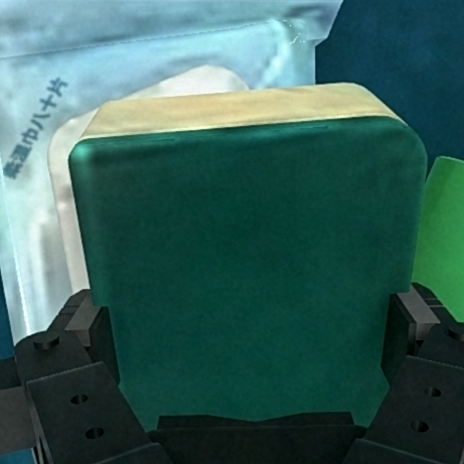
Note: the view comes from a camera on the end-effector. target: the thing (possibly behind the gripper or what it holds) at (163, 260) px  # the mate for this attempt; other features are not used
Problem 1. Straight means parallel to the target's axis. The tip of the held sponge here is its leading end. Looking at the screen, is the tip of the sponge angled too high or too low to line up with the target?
Too high
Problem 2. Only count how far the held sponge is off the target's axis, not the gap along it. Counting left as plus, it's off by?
-26.4 mm
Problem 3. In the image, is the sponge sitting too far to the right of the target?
Yes
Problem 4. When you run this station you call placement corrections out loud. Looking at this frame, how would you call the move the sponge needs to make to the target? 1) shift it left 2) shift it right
1
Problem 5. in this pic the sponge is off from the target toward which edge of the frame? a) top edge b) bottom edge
a
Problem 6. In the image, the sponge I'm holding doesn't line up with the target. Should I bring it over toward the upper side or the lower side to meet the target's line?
lower
